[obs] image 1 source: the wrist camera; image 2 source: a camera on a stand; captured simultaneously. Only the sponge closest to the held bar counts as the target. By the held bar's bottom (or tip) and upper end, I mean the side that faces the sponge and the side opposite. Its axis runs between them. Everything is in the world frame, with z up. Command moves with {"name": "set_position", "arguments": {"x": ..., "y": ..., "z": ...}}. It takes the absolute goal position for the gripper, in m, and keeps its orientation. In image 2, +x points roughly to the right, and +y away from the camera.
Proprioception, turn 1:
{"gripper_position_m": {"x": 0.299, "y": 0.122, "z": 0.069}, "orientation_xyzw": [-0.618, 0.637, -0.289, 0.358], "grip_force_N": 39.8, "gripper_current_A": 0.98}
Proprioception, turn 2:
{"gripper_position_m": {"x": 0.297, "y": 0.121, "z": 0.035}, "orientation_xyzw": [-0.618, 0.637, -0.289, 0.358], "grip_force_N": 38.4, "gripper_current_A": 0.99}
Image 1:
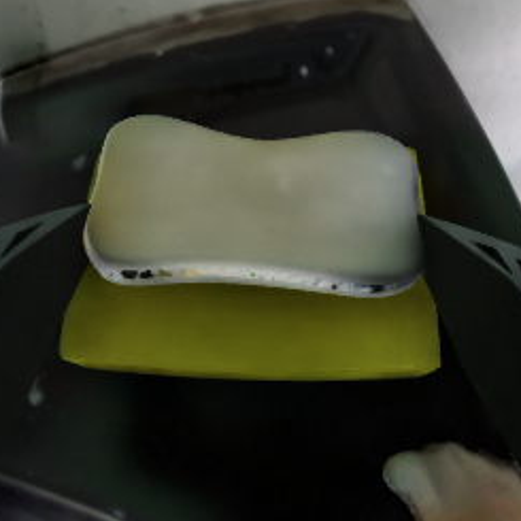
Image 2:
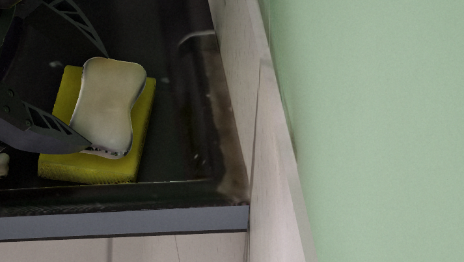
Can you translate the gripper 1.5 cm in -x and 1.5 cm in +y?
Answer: {"name": "set_position", "arguments": {"x": 0.282, "y": 0.136, "z": 0.035}}
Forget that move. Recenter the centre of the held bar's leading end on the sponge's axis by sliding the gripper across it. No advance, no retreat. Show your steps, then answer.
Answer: Now at {"x": 0.297, "y": 0.121, "z": 0.035}
Move by {"x": -0.006, "y": 0.004, "z": 0.000}
x: 0.297 - 0.006 = 0.291
y: 0.121 + 0.004 = 0.125
z: 0.035 + 0.000 = 0.035
=> {"name": "set_position", "arguments": {"x": 0.291, "y": 0.125, "z": 0.035}}
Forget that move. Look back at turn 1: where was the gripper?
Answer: {"x": 0.299, "y": 0.122, "z": 0.069}
